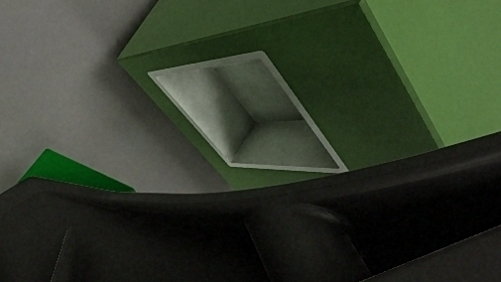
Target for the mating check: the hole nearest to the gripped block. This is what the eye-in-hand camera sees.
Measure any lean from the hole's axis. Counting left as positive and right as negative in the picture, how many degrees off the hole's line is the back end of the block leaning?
5°
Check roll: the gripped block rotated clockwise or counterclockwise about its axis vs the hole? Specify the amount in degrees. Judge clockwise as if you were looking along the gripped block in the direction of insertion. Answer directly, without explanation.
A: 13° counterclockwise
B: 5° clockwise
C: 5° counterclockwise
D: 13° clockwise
D
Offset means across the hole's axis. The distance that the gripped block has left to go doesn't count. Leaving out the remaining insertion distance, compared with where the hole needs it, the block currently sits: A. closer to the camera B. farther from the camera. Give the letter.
B
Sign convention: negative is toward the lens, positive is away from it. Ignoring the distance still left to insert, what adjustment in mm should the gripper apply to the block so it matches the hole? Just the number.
-5.4
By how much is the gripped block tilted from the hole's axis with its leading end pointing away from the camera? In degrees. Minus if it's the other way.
-3
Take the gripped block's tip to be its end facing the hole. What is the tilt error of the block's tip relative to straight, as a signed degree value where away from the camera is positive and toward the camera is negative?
-3°
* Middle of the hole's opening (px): [242, 120]
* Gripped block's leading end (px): [124, 208]
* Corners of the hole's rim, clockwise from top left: [154, 76], [260, 58], [340, 168], [230, 162]
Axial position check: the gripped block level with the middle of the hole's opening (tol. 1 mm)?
No
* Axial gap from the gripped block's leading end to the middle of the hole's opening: 37.0 mm
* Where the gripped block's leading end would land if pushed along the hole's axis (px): [193, 102]
